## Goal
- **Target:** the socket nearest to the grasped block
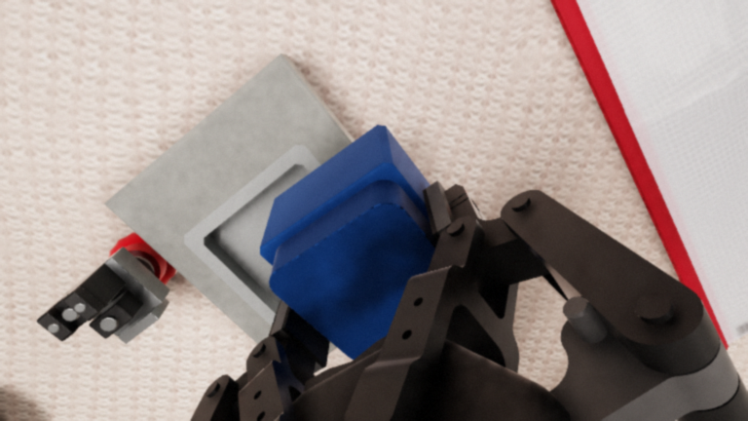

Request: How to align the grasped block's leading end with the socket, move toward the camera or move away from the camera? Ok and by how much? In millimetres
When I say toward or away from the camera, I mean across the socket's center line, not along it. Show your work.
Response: Leading end at (368, 212), socket at (294, 249)
Gap along the axis ≈ 16.6 mm
Pushed straight in, it lands at (364, 201)
Its miss has a component of 45.6 px toward the camera
Scale that way ≈ 1.94 px/mm
Offset = 45.6 / 1.94 = 23.5 mm
So: 23.5 mm away
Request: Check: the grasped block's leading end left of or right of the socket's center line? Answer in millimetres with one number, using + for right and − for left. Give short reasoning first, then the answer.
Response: Leading end at (368, 212), socket at (294, 249)
Gap along the axis ≈ 16.6 mm
Pushed straight in, it lands at (364, 201)
Its miss has a component of 72.3 px right
Scale that way ≈ 2.08 px/mm
Offset = 72.3 / 2.08 = 34.8 mm
So: 34.8
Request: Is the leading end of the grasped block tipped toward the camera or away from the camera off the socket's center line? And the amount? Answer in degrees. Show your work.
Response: Leading end at (368, 212)
50 mm back along its center line: (373, 287)
If it were straight, that would be at (382, 260)
The difference has a component of 28.1 px away from the camera
At about 2.65 px/mm, that's 28.1 / 2.65 = 10.6 mm
Its back end leans asin(10.6 / 50) = 12° that way, so its leading end points toward the camera
So: 12° toward
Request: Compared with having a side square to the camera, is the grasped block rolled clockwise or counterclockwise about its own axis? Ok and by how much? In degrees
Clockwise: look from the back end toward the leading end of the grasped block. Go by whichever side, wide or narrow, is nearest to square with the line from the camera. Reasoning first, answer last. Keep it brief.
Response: Across its leading end, its midline runs from (316, 245) to (423, 175)
Square to the camera, that would run from (301, 216) to (434, 207)
So it's rolled about 33° counterclockwise
So: 33° counterclockwise
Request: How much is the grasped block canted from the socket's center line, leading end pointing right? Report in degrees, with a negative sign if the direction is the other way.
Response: 3
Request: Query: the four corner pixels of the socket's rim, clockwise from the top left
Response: (199, 241), (299, 160), (382, 256), (289, 327)
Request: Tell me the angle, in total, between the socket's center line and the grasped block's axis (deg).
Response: 13
